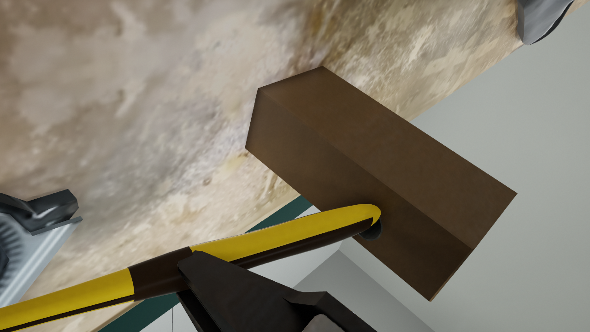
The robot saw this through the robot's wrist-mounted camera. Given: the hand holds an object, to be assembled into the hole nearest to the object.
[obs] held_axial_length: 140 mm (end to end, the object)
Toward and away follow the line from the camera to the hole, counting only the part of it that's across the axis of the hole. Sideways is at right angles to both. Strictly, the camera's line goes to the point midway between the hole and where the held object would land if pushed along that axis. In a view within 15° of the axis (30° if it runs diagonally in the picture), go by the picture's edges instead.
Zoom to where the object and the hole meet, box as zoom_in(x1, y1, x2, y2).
zoom_in(270, 140, 430, 300)
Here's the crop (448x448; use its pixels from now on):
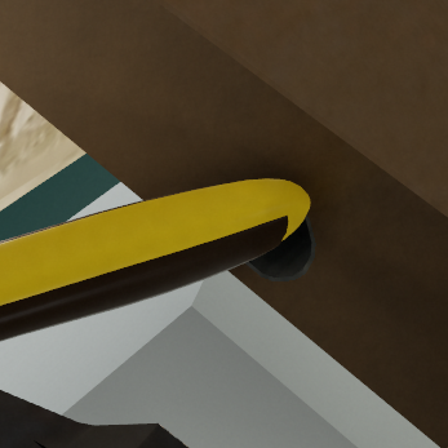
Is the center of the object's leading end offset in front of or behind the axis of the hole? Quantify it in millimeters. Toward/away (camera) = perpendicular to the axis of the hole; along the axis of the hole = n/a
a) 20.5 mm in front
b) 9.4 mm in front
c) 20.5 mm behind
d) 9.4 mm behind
b
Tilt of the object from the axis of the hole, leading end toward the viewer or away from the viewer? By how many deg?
Toward, 5°
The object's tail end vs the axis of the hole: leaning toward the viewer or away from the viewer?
Away
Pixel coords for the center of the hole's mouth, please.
[271, 234]
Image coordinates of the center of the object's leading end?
[301, 204]
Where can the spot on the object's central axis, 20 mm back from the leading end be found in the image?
[167, 242]
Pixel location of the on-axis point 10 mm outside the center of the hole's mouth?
[226, 272]
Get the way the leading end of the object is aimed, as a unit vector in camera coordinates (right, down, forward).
[0.84, -0.16, 0.51]
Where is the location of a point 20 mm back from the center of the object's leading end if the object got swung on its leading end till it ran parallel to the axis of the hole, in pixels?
[204, 284]
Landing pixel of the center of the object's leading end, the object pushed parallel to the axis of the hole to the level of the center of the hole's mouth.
[310, 196]
